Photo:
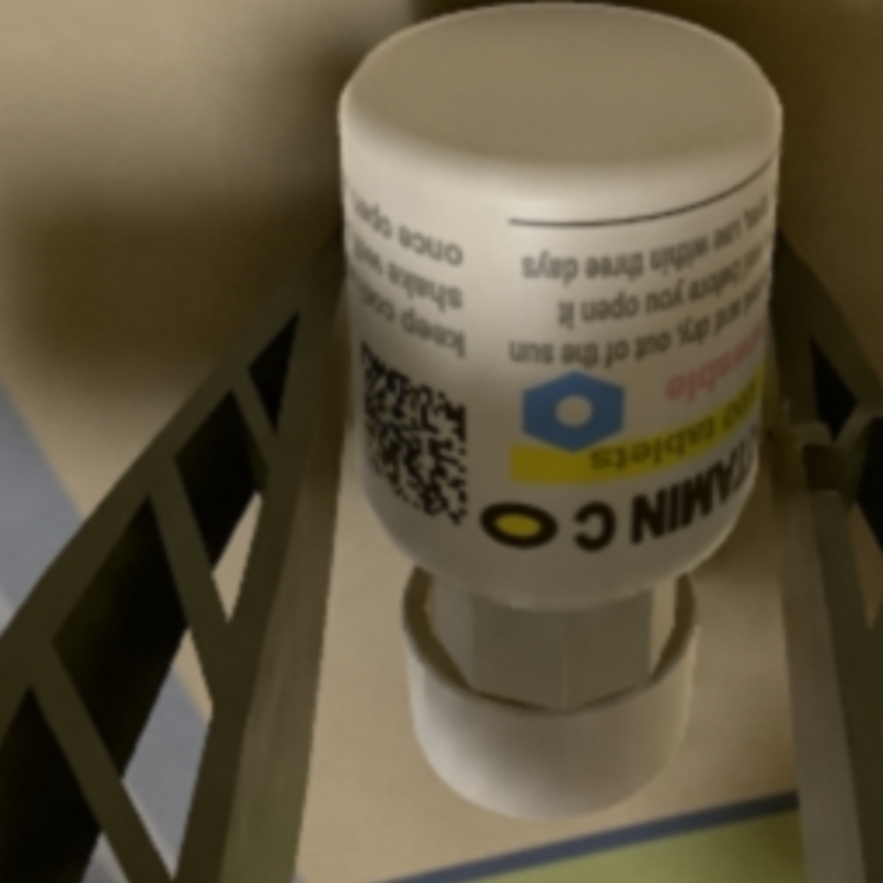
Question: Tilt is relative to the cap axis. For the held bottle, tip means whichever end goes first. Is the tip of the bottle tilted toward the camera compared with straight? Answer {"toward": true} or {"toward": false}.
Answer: {"toward": true}
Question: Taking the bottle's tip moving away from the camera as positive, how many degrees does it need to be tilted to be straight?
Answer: 6°
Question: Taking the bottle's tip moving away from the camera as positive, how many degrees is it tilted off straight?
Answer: -6°
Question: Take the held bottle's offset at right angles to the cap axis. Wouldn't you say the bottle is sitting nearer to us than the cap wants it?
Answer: Yes
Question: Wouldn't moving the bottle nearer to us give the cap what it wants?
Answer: No
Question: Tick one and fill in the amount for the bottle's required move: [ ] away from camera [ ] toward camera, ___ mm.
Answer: Away from camera, 5 mm
